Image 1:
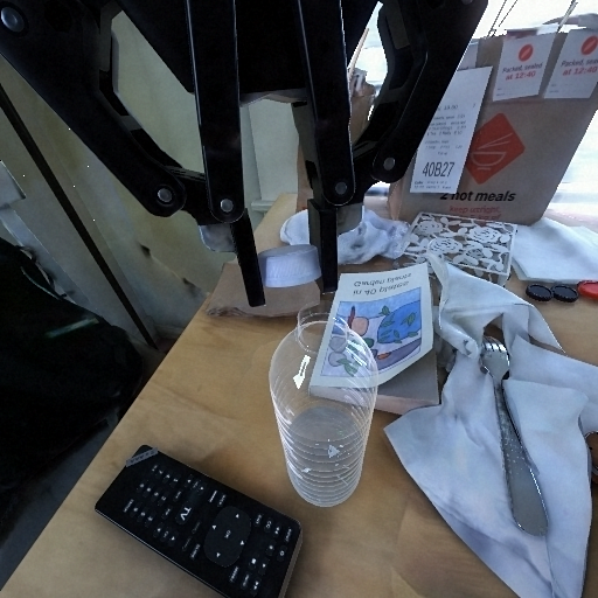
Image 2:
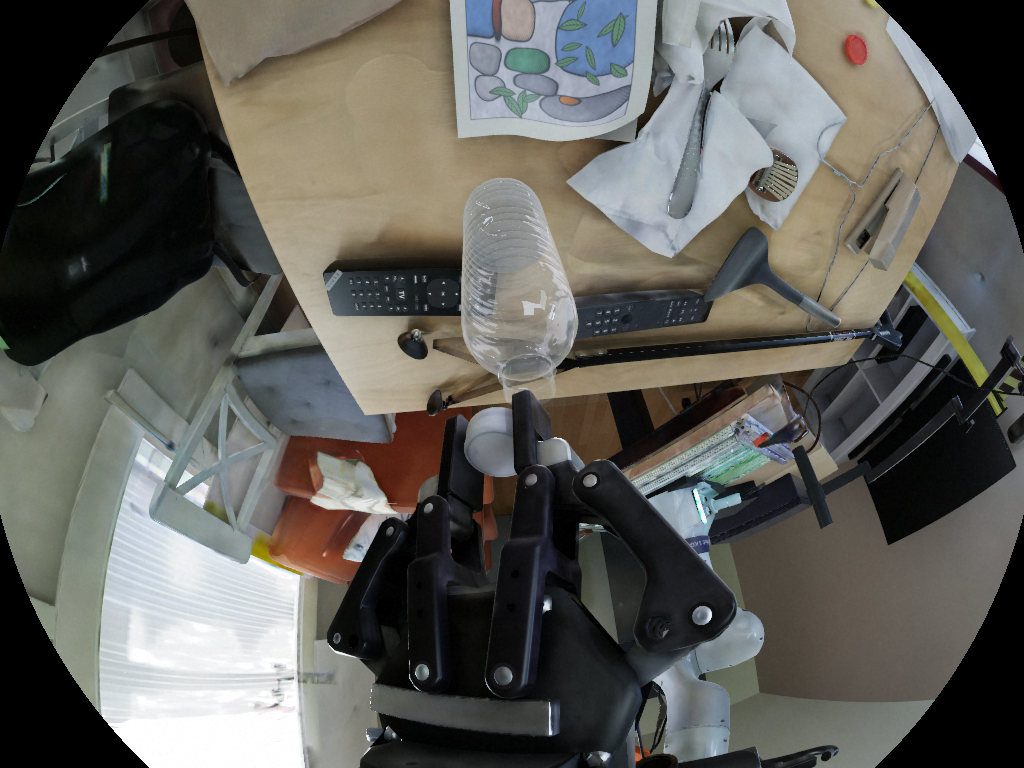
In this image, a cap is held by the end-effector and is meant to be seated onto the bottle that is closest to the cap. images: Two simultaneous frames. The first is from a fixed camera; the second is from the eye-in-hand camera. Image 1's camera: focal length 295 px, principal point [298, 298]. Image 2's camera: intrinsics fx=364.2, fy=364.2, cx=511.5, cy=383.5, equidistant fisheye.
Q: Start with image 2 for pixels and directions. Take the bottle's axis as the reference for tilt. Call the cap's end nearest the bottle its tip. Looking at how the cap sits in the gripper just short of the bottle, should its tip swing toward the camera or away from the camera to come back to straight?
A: Its tip should swing 20.5° toward the camera.

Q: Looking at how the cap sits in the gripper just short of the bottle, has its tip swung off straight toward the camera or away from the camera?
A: Its tip has swung 20.5° away from the camera.

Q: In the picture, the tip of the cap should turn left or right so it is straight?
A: left

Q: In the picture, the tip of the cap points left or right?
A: right

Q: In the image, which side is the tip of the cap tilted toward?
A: Right

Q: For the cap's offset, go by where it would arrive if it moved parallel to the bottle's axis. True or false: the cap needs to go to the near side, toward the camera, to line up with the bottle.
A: False

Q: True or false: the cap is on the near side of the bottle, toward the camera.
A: True

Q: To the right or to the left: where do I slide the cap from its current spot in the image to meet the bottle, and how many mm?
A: To the right, 14 mm
